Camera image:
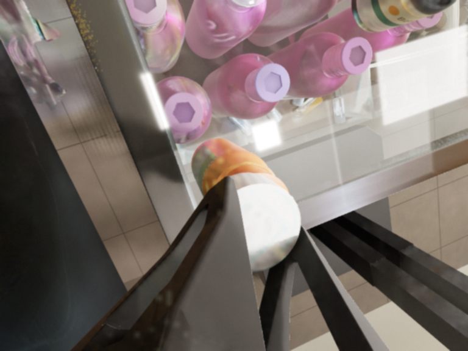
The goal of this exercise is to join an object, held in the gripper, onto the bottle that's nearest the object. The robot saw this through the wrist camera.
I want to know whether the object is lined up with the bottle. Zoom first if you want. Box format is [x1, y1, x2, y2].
[150, 110, 330, 290]
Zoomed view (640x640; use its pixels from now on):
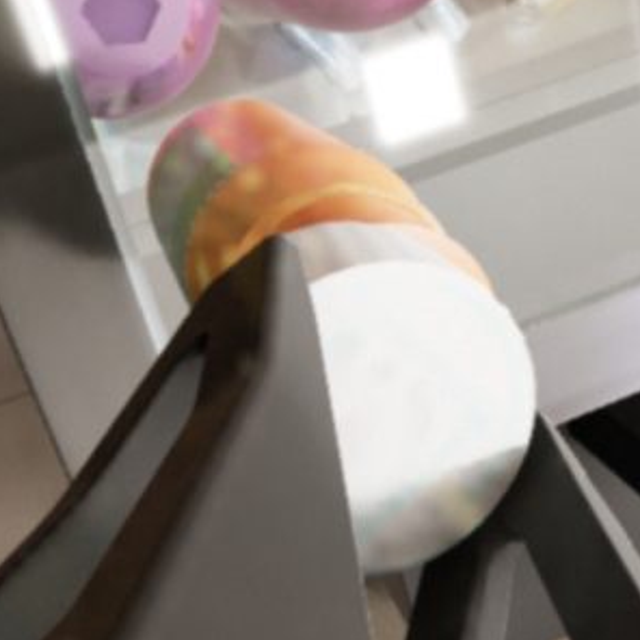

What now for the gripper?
Shift the object 1.21 cm to the right and 0.32 cm toward the bottom of the picture. Then guide it straight on.
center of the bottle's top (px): (382, 345)
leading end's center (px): (332, 366)
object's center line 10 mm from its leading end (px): (355, 395)
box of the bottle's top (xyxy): [259, 222, 499, 460]
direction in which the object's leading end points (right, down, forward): [-0.26, -0.25, 0.93]
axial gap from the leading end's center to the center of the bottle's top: 1.34 cm
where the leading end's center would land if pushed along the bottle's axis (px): (307, 333)
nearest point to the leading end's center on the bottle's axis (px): (414, 379)
